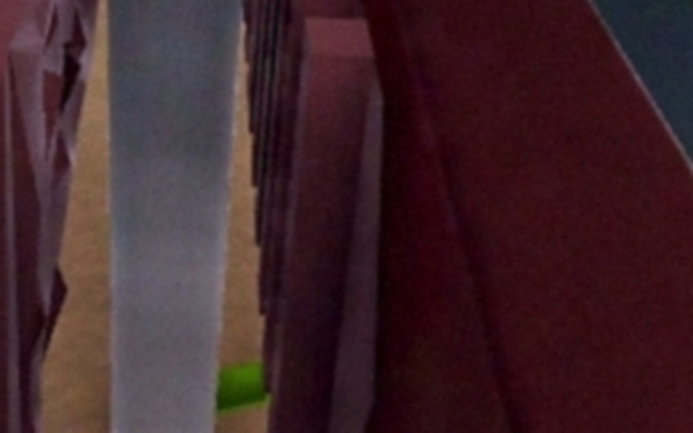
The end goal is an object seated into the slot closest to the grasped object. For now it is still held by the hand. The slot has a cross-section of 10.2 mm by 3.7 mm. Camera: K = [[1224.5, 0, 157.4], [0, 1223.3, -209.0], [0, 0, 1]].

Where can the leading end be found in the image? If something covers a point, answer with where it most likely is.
(162, 428)

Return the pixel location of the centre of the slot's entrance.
(208, 393)

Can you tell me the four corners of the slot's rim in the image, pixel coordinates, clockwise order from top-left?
(150, 387), (260, 365), (268, 399), (154, 422)

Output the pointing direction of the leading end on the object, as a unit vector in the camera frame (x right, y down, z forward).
[-0.03, 0.91, 0.41]

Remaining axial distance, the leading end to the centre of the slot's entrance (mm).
4.3 mm

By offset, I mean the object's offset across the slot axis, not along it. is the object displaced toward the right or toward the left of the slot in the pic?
toward the left

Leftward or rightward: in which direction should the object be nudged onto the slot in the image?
Rightward

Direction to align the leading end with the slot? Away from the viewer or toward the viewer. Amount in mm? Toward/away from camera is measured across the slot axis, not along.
5.9 mm away

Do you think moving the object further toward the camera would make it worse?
Yes

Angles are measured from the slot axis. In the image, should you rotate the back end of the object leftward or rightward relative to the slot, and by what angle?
Leftward, 10.6°

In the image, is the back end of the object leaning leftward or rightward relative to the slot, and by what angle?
Rightward, 10.6°

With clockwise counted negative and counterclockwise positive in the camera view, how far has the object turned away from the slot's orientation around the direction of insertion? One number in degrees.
-8.7°

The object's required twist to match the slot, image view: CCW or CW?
CCW

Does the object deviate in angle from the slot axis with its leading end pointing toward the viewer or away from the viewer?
Away

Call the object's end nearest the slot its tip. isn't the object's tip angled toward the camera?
no
